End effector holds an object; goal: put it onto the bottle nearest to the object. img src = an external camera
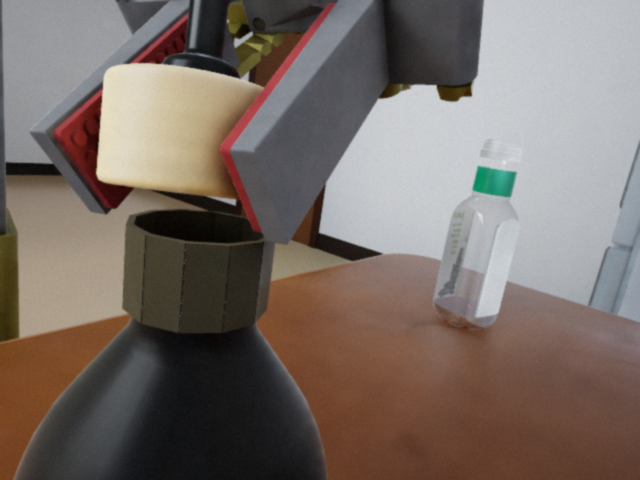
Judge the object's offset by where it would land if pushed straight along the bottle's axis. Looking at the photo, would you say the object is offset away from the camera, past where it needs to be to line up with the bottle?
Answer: Yes
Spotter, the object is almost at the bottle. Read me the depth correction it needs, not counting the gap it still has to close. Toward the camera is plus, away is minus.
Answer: +2.0 mm
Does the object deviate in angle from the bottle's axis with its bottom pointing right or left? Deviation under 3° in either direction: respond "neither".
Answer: neither
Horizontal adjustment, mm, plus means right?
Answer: 3.3 mm
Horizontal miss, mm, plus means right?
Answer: -3.3 mm
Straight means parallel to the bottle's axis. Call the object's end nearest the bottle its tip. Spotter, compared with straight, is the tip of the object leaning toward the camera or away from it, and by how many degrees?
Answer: Toward the camera, 8.6°
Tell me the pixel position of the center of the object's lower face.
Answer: (190, 192)
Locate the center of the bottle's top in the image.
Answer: (204, 224)
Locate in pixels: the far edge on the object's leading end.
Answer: (192, 191)
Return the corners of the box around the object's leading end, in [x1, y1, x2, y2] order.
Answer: [96, 181, 276, 202]
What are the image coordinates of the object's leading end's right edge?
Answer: (275, 202)
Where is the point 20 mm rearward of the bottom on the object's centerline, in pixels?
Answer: (199, 99)
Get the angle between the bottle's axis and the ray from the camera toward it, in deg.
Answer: 76.5
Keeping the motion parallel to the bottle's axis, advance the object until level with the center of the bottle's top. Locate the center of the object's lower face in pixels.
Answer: (188, 221)
